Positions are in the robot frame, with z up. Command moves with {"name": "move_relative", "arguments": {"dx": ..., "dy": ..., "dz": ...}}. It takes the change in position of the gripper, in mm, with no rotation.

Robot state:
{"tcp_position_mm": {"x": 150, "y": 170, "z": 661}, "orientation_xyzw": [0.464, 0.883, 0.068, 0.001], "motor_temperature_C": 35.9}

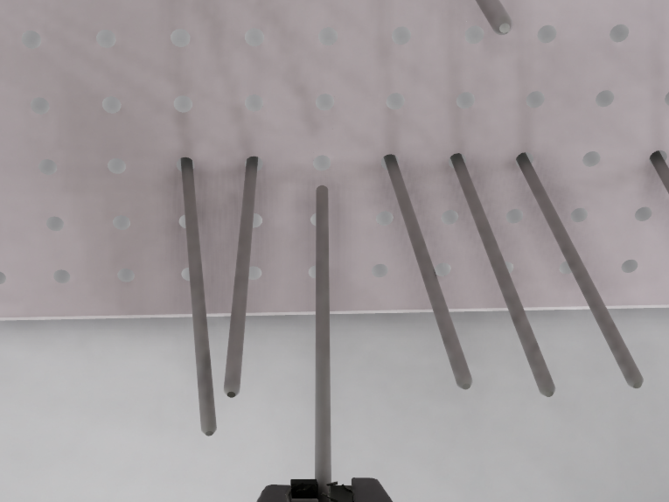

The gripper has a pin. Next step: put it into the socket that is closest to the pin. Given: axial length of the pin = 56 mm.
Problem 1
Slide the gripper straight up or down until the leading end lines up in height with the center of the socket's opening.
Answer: {"name": "move_relative", "arguments": {"dx": 0, "dy": 0, "dz": -7}}
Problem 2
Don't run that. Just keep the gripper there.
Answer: {"name": "move_relative", "arguments": {"dx": 0, "dy": 0, "dz": 0}}
